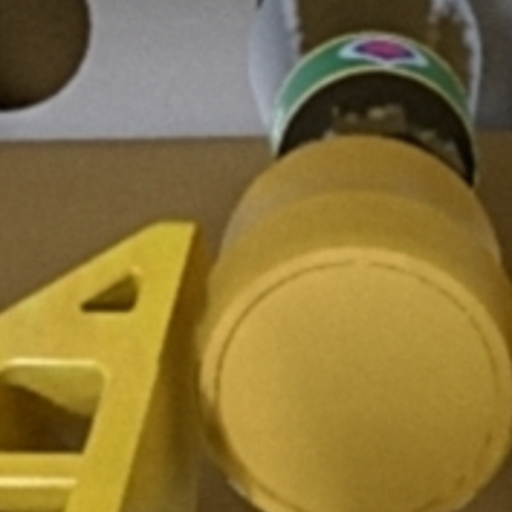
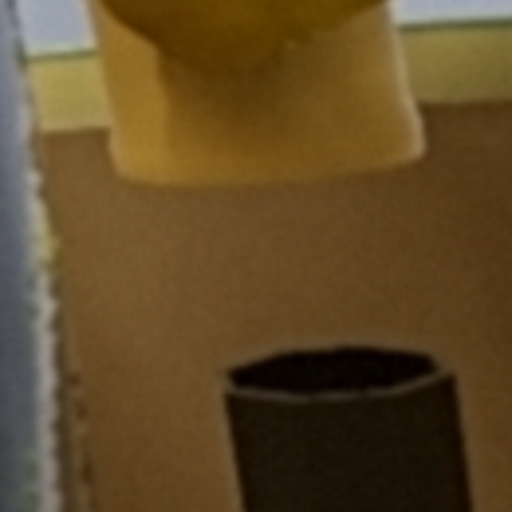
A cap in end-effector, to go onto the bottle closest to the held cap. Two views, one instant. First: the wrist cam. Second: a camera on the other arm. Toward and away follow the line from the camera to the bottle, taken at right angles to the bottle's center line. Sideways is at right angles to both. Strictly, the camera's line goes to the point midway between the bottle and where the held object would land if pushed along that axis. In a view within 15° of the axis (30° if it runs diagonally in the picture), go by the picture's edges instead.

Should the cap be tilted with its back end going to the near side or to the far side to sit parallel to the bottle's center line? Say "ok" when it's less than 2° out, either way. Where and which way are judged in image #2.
ok
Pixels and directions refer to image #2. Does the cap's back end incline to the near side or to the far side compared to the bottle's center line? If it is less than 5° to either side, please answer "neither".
neither
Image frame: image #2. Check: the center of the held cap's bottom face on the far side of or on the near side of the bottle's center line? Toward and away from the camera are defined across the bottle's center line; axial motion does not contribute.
Near side
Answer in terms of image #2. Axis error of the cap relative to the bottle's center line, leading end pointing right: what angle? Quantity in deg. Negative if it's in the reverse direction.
-0.7
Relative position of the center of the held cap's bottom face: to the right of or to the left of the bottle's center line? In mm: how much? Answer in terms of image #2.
2.6 mm left
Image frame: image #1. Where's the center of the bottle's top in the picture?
(381, 224)
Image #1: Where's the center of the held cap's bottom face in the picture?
(359, 267)
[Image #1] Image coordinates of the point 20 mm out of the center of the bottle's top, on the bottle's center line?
(386, 272)
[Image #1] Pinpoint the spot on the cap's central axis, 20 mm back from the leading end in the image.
(358, 335)
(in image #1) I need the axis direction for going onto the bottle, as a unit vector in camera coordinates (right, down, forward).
[0.01, -0.18, 0.98]
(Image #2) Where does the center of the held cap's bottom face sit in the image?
(269, 157)
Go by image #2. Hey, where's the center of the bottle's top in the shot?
(332, 370)
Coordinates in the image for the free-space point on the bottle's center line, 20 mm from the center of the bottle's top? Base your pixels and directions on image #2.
(301, 195)
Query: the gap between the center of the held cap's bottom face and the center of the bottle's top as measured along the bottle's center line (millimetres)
25.0
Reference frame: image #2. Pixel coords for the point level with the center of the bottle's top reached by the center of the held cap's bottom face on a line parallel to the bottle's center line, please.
(310, 378)
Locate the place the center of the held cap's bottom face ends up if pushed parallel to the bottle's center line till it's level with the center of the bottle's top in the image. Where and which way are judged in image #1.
(357, 207)
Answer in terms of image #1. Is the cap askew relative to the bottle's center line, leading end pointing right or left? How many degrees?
1.2° right
